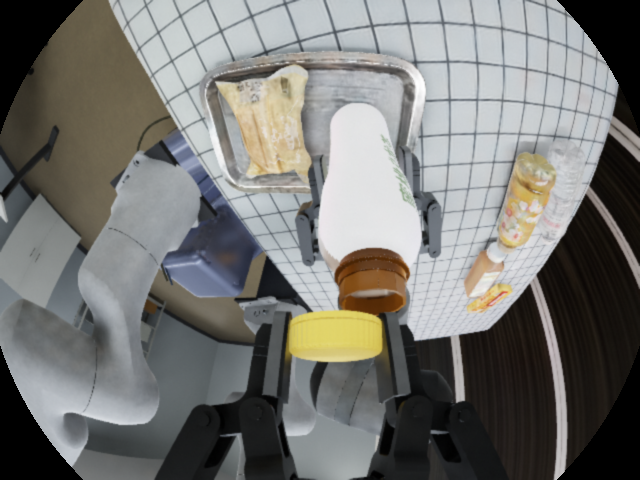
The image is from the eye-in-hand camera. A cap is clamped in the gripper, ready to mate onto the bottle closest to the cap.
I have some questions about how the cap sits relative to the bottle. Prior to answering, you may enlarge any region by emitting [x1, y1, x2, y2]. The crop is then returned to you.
[230, 200, 460, 430]
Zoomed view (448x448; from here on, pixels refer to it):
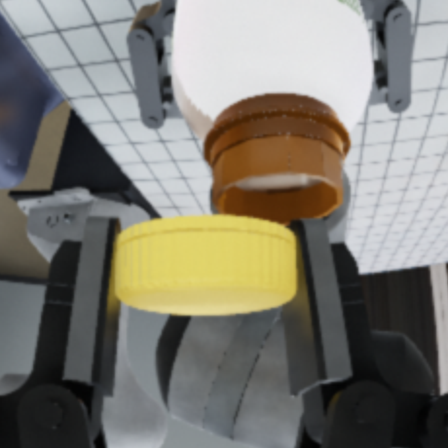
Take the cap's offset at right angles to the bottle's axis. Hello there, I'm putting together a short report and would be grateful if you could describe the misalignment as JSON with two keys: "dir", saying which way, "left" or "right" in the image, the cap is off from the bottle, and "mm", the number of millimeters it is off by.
{"dir": "left", "mm": 17}
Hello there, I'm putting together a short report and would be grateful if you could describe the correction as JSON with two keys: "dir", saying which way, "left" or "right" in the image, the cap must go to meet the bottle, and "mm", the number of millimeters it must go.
{"dir": "right", "mm": 17}
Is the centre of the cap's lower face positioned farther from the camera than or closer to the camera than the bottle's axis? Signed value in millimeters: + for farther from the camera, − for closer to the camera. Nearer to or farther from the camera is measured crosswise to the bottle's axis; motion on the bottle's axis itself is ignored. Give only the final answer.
-10
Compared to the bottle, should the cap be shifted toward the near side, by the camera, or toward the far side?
Toward the far side, 10 mm.
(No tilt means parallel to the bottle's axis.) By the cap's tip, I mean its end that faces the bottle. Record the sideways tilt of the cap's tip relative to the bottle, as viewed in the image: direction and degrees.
Left, 3°
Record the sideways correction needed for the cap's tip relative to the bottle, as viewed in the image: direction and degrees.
Right, 3°
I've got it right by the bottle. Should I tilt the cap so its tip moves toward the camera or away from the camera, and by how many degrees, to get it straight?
Tip away from the camera, 2°
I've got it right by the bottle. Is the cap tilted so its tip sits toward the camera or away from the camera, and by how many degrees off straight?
Tip toward the camera, 2°
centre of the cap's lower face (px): [205, 244]
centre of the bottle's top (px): [278, 203]
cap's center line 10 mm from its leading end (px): [205, 287]
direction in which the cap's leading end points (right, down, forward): [0.03, -0.79, 0.61]
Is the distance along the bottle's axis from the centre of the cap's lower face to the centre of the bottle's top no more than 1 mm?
no
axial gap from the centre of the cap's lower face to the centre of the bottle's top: 15 mm
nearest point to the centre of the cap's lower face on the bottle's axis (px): [279, 257]
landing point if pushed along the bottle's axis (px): [209, 186]
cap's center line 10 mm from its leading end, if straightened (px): [203, 287]
